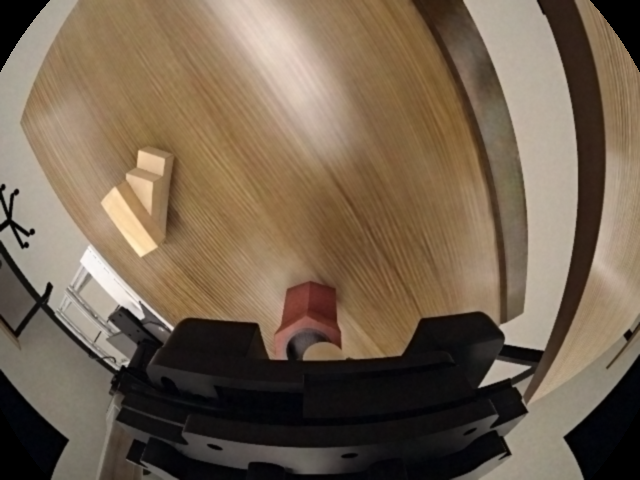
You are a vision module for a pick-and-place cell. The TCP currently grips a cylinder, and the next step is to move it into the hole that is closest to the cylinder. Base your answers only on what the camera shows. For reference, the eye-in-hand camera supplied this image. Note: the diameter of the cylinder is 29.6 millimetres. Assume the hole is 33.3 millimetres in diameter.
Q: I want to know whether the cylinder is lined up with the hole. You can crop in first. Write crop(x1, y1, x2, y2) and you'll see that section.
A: crop(250, 300, 370, 420)
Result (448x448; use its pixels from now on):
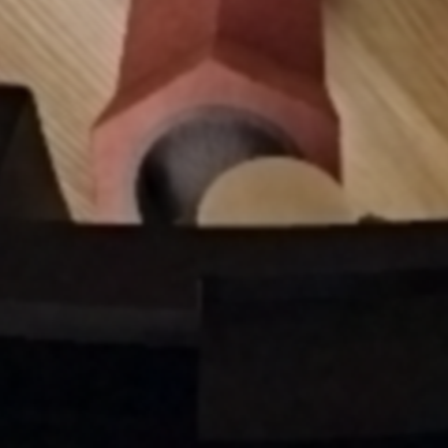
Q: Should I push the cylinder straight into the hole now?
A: No. Tilt the cylinder's rear end 8 degrees towards the camera, pivoting on its leading end. Move the cylinder 11.0 mm left and 2.0 mm towards the camera. Then push it straight in.
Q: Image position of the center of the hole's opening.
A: x=218, y=195
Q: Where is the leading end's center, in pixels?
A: x=275, y=226
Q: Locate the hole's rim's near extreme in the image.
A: x=218, y=115
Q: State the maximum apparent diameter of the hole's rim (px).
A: 168
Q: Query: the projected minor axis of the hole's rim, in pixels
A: 153
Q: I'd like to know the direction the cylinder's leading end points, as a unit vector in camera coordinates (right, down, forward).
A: [-0.02, 0.00, 1.00]
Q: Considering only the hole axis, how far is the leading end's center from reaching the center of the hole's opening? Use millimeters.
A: 12.5 mm
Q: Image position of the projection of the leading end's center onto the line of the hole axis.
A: x=216, y=216
